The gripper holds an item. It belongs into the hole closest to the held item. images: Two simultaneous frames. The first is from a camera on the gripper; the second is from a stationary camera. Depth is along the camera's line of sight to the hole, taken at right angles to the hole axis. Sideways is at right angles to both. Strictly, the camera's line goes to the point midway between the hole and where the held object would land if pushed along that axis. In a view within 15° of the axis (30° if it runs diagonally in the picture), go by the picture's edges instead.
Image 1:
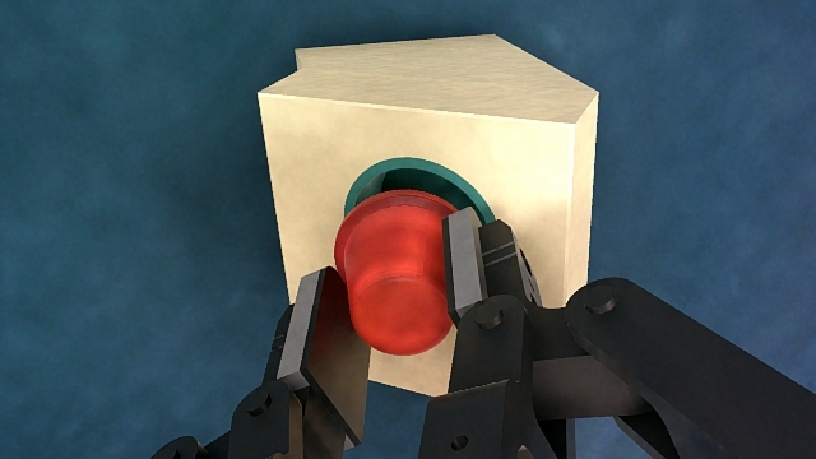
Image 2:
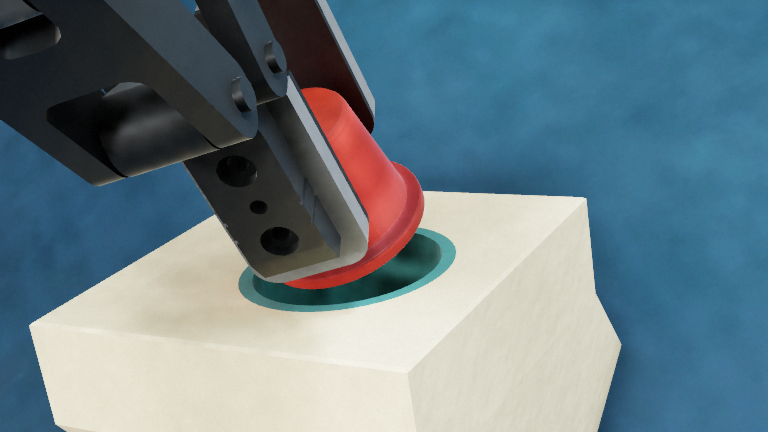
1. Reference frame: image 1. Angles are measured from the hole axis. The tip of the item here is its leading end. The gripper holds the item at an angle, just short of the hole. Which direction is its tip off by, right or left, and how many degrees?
Left, 19 degrees
